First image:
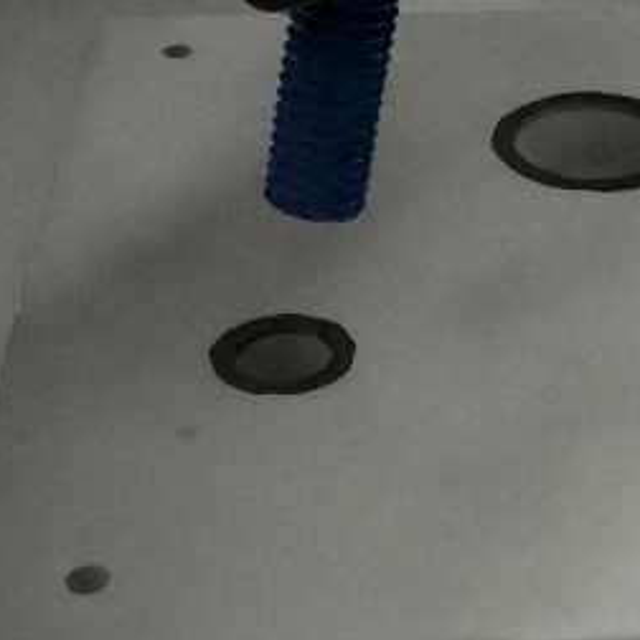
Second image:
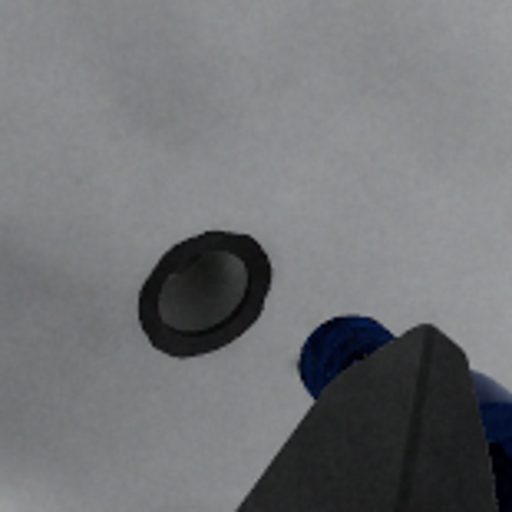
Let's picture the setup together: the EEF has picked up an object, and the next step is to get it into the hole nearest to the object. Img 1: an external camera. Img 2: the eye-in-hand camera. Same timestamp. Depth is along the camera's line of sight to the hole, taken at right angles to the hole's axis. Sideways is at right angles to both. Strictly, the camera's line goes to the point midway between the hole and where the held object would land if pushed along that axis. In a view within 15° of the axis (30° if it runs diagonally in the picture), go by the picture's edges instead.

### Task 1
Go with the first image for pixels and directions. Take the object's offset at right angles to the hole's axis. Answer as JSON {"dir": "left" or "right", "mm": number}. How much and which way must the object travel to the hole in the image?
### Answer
{"dir": "left", "mm": 4.0}

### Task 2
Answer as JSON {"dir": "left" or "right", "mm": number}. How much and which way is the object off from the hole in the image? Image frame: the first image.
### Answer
{"dir": "right", "mm": 4.0}

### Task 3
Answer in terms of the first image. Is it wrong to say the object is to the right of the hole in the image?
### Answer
No

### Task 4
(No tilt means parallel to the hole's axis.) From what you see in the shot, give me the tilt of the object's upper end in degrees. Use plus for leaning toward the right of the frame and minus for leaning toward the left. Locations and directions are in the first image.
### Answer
14°

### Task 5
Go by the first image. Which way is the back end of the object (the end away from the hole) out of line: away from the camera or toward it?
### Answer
Away from the camera

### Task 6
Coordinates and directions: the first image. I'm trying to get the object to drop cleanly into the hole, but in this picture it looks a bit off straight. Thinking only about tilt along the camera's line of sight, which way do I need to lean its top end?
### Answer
Toward the camera

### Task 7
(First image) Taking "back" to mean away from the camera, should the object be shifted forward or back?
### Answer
back
